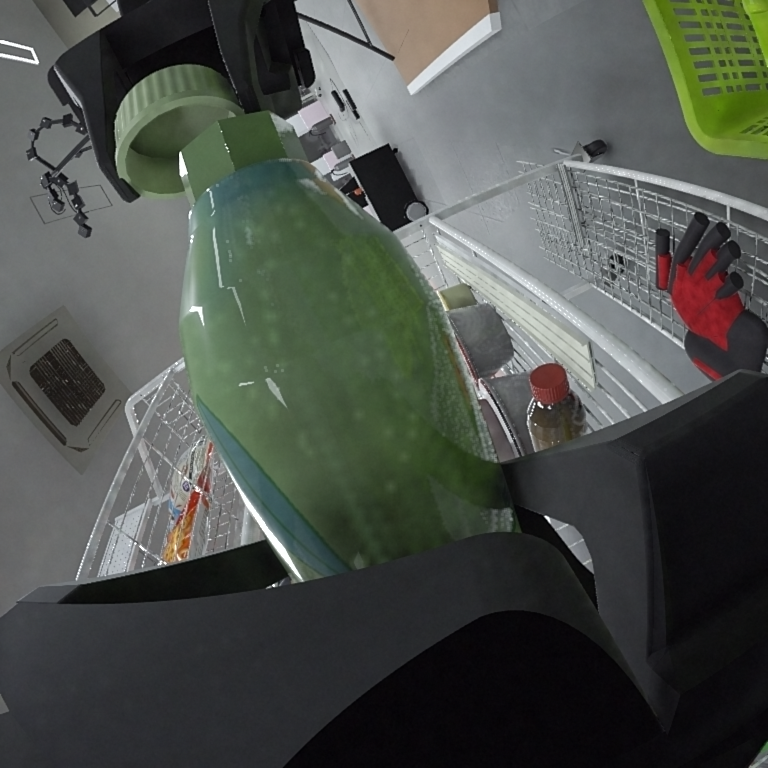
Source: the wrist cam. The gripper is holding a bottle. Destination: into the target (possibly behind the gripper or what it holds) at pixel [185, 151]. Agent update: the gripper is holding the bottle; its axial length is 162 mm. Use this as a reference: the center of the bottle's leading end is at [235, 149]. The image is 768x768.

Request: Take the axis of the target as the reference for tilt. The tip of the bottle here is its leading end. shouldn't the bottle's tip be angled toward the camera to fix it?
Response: no
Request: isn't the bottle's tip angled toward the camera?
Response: yes
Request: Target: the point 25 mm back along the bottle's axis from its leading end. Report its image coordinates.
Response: [272, 245]
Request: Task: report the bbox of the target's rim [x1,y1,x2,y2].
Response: [125, 102, 243, 194]
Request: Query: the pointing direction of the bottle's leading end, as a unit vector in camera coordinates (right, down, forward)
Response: [-0.38, -0.91, -0.17]
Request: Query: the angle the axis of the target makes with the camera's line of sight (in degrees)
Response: 44
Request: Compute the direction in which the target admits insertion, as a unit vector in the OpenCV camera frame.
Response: [-0.44, -0.90, 0.03]
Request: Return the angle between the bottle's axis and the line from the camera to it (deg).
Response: 59
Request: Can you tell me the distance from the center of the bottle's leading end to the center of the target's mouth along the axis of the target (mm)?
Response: 6.5
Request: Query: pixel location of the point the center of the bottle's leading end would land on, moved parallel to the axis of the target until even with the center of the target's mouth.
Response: [228, 131]
